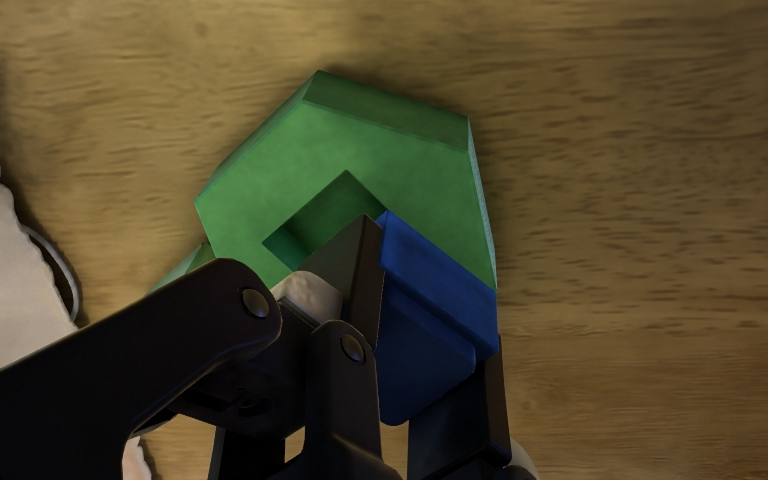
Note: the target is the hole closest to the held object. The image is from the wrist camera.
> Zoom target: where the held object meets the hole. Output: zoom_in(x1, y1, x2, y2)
zoom_in(210, 20, 660, 470)
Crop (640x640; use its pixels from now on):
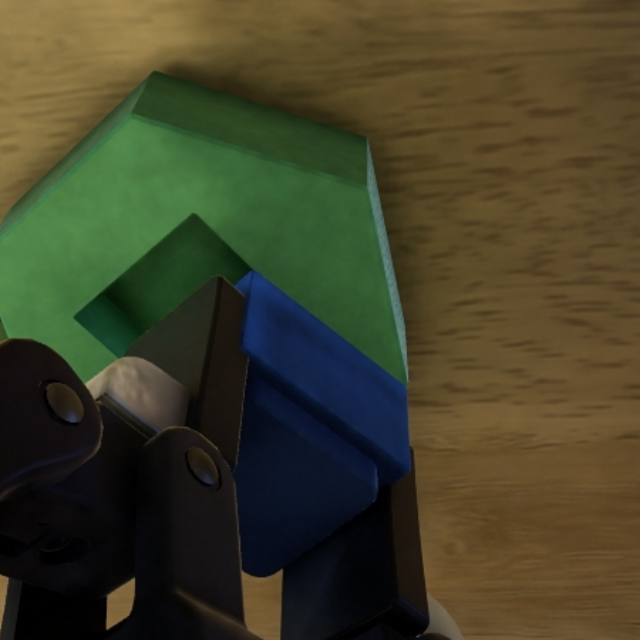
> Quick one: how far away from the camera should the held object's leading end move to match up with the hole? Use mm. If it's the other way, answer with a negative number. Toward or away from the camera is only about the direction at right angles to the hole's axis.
+10
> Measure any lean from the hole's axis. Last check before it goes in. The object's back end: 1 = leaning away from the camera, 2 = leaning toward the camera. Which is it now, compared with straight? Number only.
1
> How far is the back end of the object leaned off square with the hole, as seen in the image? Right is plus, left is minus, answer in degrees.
2°
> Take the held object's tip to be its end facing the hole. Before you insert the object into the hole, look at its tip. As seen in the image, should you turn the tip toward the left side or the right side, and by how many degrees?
The right side, 2 degrees
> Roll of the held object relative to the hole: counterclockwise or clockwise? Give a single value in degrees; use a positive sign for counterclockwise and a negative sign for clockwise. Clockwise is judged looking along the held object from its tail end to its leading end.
+5
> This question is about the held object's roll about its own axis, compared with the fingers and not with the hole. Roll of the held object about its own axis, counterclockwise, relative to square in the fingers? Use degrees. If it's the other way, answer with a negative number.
+5
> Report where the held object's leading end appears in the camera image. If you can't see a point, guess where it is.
(264, 387)
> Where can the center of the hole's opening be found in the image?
(195, 325)
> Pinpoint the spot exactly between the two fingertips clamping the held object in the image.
(269, 396)
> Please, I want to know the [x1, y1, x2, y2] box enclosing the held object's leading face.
[124, 267, 407, 490]
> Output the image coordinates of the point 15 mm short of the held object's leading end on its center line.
(257, 451)
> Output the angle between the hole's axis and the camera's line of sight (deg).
32°
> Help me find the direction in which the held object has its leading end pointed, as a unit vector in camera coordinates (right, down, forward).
[0.08, -0.57, 0.82]
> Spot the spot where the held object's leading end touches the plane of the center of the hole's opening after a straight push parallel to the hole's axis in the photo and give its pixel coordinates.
(277, 295)
